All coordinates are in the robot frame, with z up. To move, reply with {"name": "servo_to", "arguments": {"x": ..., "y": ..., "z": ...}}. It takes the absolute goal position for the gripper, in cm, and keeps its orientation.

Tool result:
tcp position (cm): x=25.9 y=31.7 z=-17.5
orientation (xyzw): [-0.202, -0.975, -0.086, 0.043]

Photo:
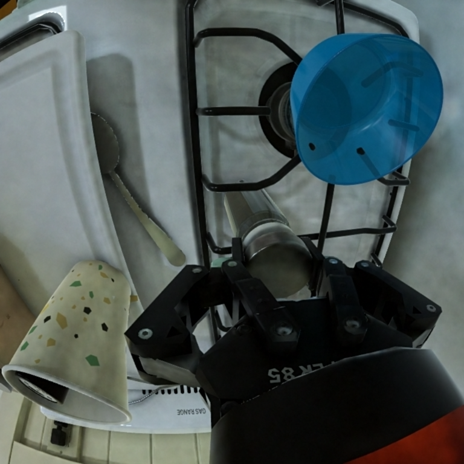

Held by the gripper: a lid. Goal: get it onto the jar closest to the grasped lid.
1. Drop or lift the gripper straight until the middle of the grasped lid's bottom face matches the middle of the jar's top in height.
{"name": "servo_to", "arguments": {"x": 25.9, "y": 31.7, "z": -18.5}}
